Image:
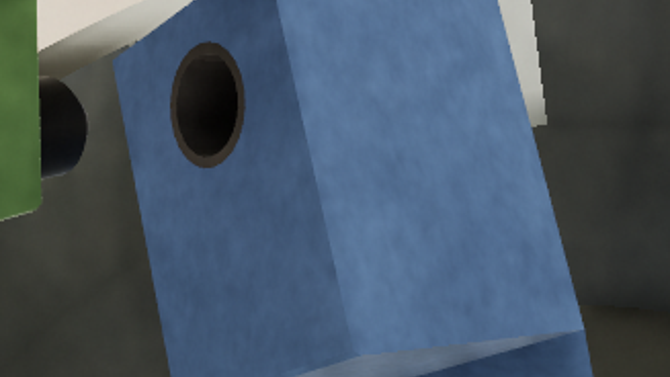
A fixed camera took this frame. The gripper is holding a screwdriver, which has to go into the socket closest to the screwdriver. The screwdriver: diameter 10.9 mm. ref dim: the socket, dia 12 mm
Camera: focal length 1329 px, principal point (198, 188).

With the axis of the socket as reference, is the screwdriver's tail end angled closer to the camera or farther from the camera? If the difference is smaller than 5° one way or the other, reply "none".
closer

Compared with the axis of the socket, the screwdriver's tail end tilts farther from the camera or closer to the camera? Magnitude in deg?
14° closer

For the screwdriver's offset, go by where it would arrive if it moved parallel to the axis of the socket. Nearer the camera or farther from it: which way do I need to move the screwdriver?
Nearer the camera.

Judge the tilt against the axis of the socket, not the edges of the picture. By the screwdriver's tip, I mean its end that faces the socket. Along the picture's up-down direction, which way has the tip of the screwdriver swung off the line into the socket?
Upward

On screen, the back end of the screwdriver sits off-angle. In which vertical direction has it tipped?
Down

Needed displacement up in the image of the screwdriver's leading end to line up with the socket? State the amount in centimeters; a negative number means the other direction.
0.23

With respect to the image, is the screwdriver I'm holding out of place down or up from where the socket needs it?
down
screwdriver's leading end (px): (69, 122)
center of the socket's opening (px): (206, 105)
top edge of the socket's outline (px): (207, 53)
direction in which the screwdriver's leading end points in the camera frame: [0.64, -0.17, 0.75]
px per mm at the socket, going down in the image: 8.6

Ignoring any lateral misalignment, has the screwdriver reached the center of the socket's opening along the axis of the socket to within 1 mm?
no
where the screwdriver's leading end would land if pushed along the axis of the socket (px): (188, 124)
